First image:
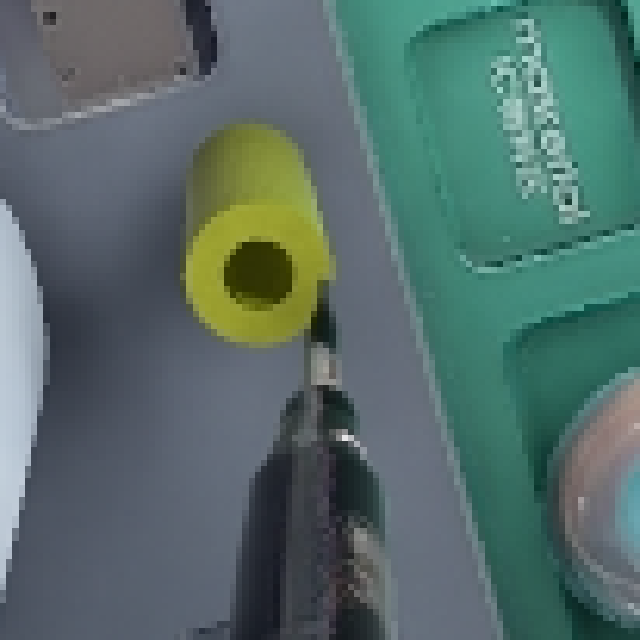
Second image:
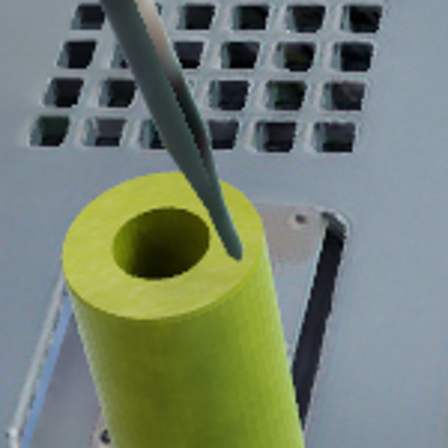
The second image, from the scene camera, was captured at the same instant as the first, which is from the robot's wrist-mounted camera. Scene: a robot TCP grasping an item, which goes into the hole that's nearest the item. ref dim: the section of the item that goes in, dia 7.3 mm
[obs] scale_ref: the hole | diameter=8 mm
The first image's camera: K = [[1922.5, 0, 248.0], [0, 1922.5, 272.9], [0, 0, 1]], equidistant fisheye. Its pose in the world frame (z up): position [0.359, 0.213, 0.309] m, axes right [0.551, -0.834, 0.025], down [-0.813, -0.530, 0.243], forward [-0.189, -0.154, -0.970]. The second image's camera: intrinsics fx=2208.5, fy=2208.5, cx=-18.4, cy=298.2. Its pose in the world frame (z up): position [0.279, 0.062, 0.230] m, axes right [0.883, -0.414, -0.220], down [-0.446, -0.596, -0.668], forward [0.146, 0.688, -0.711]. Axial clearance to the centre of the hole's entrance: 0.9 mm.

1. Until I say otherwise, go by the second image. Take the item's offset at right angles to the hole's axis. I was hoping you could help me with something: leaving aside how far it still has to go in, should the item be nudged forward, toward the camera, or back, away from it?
back

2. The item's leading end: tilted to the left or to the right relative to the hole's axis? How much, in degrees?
Right, 8°

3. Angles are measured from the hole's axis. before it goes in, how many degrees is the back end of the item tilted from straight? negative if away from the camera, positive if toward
+3°

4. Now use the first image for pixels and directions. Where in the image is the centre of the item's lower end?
(325, 278)

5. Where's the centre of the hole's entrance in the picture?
(258, 274)

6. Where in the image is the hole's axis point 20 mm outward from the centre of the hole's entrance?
(264, 323)

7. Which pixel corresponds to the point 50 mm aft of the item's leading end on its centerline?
(316, 494)

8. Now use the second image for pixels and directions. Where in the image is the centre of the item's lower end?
(239, 259)

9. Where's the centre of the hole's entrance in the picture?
(160, 243)

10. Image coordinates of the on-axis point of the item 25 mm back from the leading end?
(145, 43)

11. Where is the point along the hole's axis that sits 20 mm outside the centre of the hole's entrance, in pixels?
(116, 56)

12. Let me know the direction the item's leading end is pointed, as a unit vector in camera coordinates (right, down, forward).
[0.35, 0.59, 0.73]

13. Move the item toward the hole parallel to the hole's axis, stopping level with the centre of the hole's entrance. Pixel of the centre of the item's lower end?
(240, 267)

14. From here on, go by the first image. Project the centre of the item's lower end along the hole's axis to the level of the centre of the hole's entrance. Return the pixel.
(324, 276)
